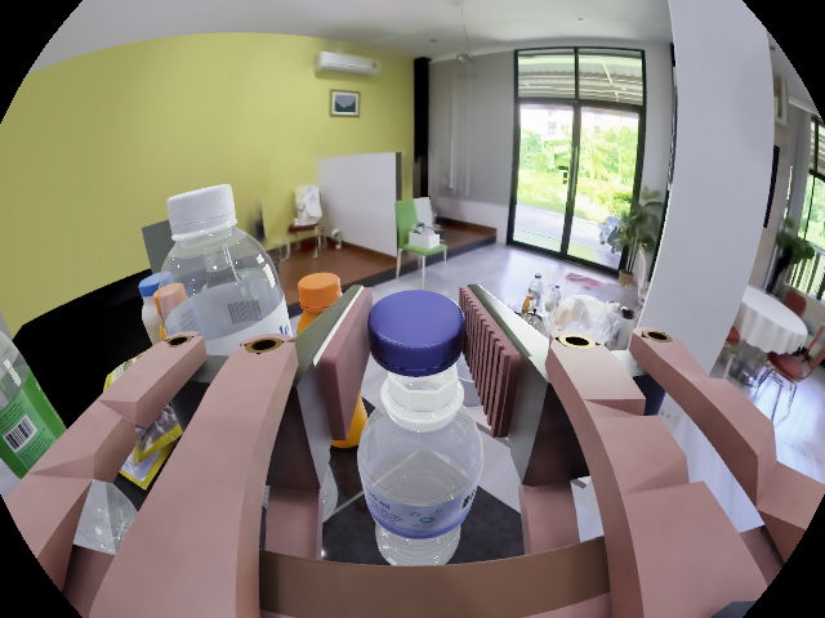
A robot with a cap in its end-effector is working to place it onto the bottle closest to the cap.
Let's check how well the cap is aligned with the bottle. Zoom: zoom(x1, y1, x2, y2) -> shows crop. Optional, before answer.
zoom(330, 290, 470, 430)
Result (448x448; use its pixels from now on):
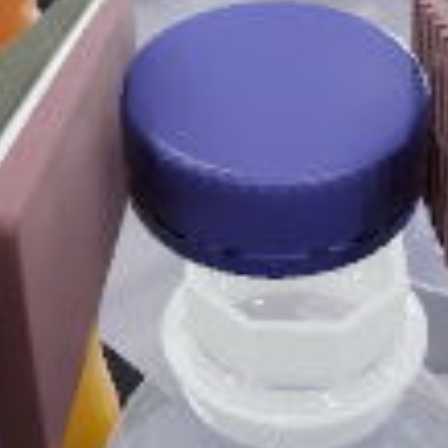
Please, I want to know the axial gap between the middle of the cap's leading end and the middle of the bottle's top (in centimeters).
1.2 cm
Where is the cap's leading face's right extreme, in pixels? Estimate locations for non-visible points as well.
(423, 169)
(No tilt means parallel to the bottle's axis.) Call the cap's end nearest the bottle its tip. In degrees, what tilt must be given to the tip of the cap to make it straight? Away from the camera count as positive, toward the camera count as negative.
-7.4°
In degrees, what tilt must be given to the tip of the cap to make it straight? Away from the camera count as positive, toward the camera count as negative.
-7.4°
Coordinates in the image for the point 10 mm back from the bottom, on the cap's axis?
(274, 92)
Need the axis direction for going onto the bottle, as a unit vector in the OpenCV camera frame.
[0.00, 0.88, 0.47]
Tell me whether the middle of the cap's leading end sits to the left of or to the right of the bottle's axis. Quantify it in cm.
Left, 0.3 cm
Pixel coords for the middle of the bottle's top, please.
(296, 256)
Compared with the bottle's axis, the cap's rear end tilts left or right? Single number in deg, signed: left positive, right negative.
0.1
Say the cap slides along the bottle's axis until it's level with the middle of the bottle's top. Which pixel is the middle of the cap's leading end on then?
(274, 255)
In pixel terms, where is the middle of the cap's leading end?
(274, 168)
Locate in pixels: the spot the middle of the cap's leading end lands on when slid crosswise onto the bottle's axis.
(298, 169)
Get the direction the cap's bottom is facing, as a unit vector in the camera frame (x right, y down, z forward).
[0.01, 0.81, 0.58]
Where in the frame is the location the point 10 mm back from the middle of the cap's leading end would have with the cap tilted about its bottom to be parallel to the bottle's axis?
(275, 85)
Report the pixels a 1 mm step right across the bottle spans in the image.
9.0
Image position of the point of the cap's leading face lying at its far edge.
(277, 79)
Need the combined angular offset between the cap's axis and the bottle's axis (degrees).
7.4°
